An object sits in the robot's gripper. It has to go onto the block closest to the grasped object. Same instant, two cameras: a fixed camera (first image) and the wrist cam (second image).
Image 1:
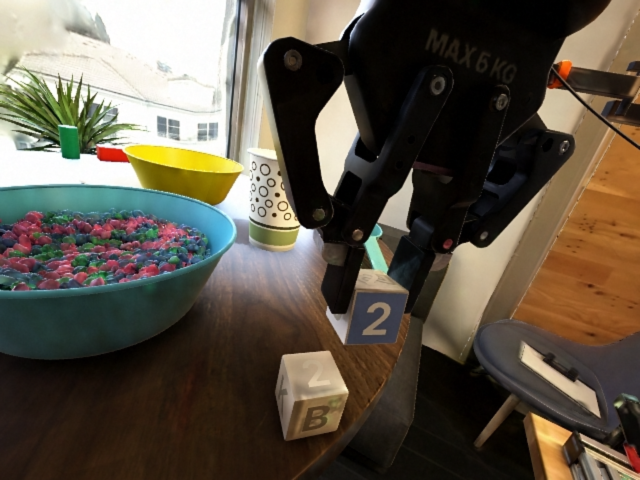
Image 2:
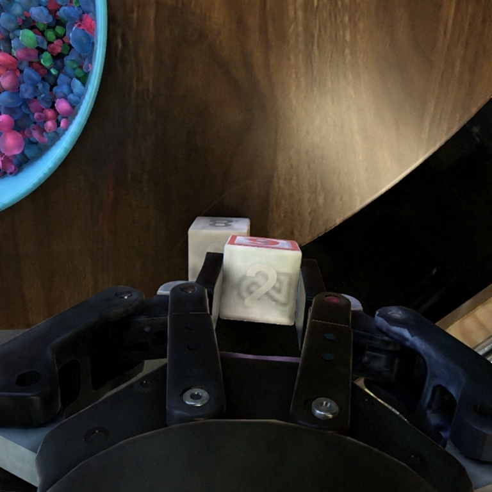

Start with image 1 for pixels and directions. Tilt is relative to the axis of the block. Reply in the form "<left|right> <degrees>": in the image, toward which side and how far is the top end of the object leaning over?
left 3.9
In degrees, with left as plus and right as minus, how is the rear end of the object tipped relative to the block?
+3.9°
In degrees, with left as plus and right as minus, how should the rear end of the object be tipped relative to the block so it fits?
-3.9°
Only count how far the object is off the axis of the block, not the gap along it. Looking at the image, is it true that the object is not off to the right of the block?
No
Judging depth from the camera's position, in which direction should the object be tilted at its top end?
Toward the camera's position
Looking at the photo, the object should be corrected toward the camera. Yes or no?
Yes
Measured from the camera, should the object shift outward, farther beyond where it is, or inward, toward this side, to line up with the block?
Inward
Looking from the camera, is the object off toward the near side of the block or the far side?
Far side
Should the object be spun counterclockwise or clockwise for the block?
Counterclockwise
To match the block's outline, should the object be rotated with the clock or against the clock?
against
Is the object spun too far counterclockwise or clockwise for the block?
Clockwise
